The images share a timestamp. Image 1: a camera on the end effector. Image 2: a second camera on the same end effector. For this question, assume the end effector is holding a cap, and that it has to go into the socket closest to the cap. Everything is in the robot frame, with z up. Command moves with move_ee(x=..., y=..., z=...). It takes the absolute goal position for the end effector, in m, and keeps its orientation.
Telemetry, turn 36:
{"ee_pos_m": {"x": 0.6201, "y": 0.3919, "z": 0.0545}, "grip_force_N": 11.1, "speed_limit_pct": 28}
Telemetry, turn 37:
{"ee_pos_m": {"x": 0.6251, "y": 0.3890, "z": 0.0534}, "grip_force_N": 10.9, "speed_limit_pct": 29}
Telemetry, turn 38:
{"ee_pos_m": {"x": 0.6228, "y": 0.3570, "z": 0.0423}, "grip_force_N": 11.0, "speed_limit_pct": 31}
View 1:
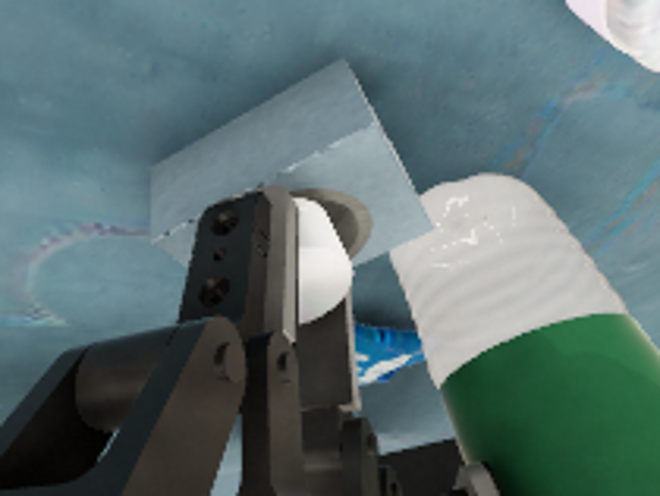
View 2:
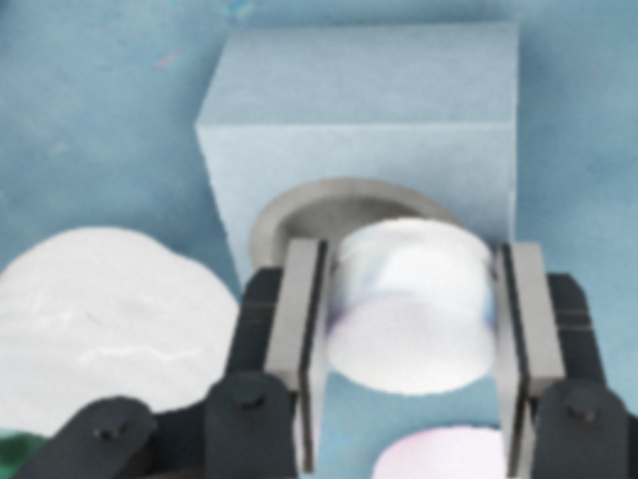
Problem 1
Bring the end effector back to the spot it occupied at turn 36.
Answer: move_ee(x=0.6201, y=0.3919, z=0.0545)
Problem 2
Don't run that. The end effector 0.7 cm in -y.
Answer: move_ee(x=0.6228, y=0.3500, z=0.0423)
